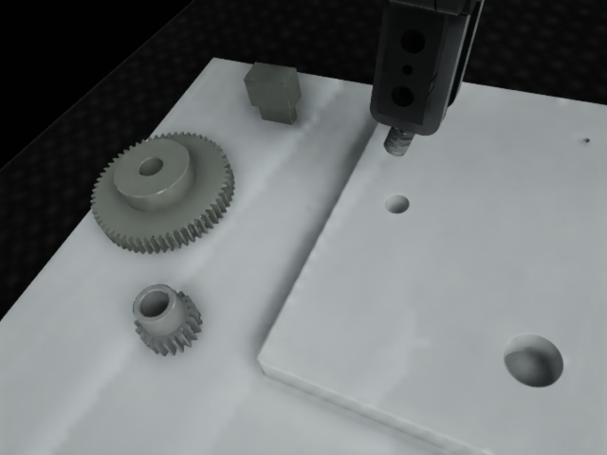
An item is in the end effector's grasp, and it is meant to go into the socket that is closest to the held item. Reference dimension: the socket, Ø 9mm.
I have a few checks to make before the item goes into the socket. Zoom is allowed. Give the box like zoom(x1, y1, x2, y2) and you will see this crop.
zoom(320, 110, 440, 230)
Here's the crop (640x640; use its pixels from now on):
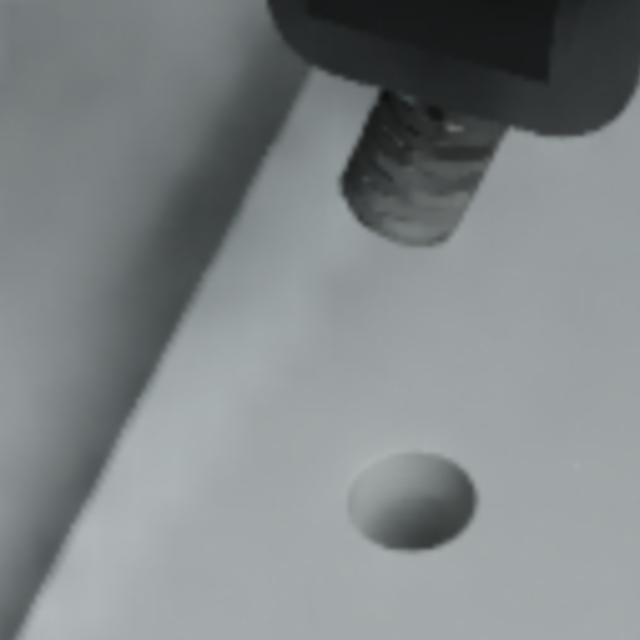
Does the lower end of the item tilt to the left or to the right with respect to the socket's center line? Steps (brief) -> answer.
Lower end at (396, 206)
10 mm back along its center line: (455, 86)
If it were straight, that would be at (393, 92)
The difference has a component of 61.8 px to the right
At about 16.39 px/mm, that's 61.8 / 16.39 = 3.8 mm
Its top leans asin(3.8 / 10) = 22° that way, so its lower end points to the left
Answer: left
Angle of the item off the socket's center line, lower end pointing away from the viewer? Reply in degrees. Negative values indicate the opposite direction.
-7
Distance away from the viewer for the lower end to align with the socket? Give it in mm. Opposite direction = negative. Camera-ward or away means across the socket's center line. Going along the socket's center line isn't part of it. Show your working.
Lower end at (396, 206), socket at (411, 499)
Gap along the axis ≈ 27.5 mm
Pushed straight in, it lands at (404, 472)
Its miss has a component of 27.4 px away from the viewer
Scale that way ≈ 10.88 px/mm
Offset = 27.4 / 10.88 = 2.5 mm
Answer: -2.5
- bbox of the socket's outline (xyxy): [348, 450, 474, 548]
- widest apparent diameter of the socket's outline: 127 px
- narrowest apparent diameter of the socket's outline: 98 px
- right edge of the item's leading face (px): (457, 222)
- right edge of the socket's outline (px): (475, 497)
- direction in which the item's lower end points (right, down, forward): [-0.24, 0.64, 0.73]
